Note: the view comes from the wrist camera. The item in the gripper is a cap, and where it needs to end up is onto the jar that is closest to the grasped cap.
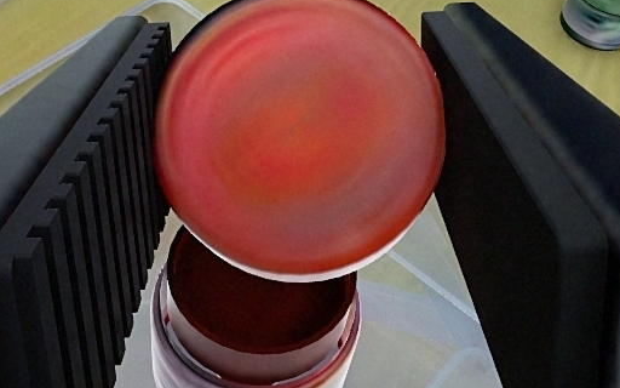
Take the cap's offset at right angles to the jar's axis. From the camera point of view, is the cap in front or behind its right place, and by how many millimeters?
Behind, 0.6 mm
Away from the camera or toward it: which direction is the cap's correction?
Toward the camera.
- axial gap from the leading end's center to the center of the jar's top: 27.7 mm
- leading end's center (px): (300, 143)
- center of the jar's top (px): (263, 266)
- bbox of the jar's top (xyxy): [166, 189, 356, 354]
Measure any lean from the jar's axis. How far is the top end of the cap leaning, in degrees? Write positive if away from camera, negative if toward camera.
-30°
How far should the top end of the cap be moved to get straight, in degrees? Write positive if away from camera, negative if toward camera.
+30°
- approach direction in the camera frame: [-0.12, 0.67, 0.74]
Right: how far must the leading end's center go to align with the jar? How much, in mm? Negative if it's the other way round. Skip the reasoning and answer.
-2.4
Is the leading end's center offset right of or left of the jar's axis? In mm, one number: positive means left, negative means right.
-2.4
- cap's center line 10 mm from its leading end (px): (297, 126)
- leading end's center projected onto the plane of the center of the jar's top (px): (279, 265)
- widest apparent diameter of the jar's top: 191 px
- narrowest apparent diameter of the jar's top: 164 px
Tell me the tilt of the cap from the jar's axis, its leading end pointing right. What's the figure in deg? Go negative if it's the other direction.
4
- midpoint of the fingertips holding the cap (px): (298, 91)
